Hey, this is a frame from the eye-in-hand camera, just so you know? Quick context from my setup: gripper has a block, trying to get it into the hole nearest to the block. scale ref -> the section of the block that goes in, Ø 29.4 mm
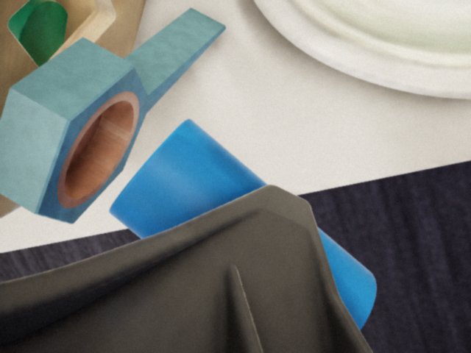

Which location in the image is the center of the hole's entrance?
[101, 150]

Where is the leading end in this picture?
[149, 164]

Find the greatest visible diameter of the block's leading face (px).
124 px

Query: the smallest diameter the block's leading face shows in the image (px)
8 px

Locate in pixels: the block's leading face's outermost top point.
[188, 118]

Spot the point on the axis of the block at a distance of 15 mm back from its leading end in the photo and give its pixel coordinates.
[197, 204]

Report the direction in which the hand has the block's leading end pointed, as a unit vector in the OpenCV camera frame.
[-0.76, -0.64, -0.09]

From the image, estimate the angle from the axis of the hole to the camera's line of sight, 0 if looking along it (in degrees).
69 degrees

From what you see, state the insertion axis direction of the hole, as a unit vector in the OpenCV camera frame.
[-0.87, -0.49, 0.09]

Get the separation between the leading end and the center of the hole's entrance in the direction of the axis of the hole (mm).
18.1 mm

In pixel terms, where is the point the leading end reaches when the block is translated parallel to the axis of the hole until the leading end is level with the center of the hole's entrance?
[86, 128]

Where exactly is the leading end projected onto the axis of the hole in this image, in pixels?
[157, 182]

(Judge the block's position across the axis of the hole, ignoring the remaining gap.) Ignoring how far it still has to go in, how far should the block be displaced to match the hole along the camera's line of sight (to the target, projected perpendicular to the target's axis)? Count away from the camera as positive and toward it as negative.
+16.3 mm

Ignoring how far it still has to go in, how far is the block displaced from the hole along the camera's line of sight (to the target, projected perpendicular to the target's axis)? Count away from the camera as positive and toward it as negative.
-16.3 mm

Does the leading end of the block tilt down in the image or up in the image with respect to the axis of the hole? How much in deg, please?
up, 10 degrees

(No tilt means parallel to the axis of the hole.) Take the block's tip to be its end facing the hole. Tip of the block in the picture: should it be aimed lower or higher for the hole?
lower

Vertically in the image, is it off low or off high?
High

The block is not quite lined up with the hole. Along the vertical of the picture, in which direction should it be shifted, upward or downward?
Downward

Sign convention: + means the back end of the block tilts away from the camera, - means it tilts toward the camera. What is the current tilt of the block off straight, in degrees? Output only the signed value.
+12

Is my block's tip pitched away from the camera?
No.
